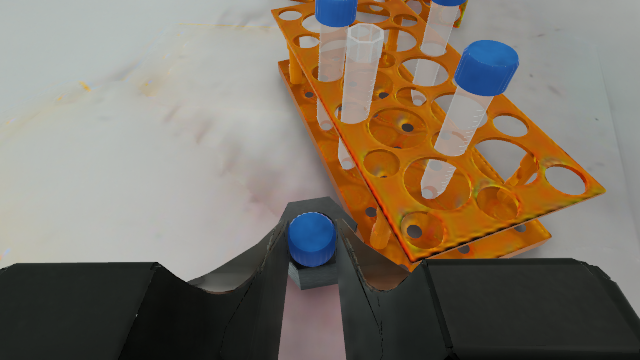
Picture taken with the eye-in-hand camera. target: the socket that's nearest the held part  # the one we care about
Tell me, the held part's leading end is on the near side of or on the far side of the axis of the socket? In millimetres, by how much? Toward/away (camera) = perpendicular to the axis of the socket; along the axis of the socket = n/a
Near side, 14.8 mm
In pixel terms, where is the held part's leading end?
(312, 244)
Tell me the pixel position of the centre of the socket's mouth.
(314, 230)
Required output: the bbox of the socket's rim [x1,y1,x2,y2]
[293, 211, 336, 250]
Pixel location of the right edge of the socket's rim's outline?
(336, 228)
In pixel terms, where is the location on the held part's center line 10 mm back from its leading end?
(311, 234)
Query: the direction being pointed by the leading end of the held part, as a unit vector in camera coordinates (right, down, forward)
[0.01, 0.59, 0.80]
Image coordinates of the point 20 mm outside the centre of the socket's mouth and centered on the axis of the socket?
(313, 210)
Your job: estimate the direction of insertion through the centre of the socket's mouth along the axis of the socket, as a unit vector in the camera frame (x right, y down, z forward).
[0.01, 0.60, 0.80]
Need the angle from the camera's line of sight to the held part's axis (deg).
26 degrees
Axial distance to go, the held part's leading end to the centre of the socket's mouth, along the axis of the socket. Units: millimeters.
14.6 mm
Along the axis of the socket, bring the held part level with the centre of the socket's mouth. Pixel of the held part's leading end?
(313, 257)
